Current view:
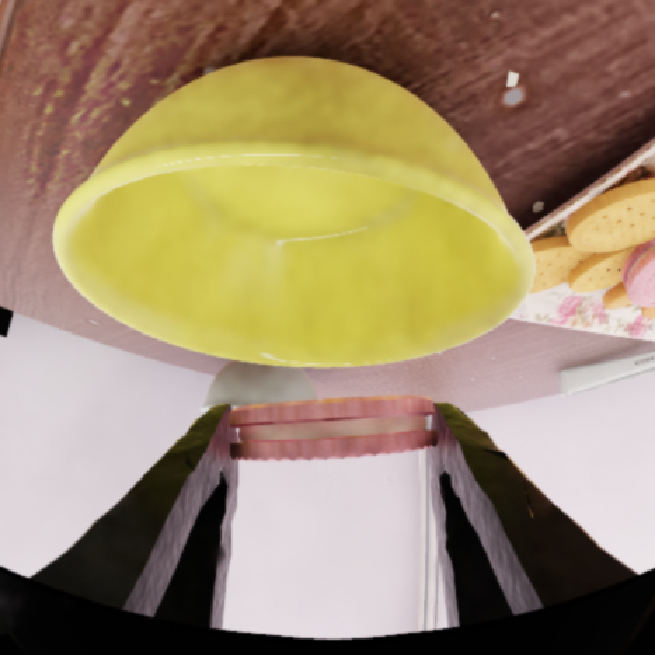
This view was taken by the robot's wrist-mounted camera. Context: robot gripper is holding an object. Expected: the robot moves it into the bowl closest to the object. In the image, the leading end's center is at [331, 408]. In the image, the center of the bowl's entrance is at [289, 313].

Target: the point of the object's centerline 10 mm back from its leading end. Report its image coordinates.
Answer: [334, 450]

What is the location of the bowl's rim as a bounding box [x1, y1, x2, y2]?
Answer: [63, 167, 521, 366]

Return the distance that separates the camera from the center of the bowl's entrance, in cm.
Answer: 10.7 cm

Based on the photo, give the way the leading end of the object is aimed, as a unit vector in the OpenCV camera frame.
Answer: [-0.07, -0.86, 0.50]

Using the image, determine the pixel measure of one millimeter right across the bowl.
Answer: 4.1

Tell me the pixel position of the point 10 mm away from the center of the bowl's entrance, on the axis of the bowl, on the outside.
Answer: [287, 352]

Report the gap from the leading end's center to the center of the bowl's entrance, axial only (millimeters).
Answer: 22.7 mm

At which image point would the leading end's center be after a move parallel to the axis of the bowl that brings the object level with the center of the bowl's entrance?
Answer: [333, 319]

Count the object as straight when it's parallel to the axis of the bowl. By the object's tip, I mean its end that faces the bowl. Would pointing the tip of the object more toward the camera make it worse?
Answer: Yes

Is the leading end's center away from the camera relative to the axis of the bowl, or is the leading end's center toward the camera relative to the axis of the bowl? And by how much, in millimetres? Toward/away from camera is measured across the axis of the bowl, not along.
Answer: Away, 2.5 mm

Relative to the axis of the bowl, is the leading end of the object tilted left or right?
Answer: Left

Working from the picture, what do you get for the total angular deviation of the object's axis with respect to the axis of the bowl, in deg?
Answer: 5.9°
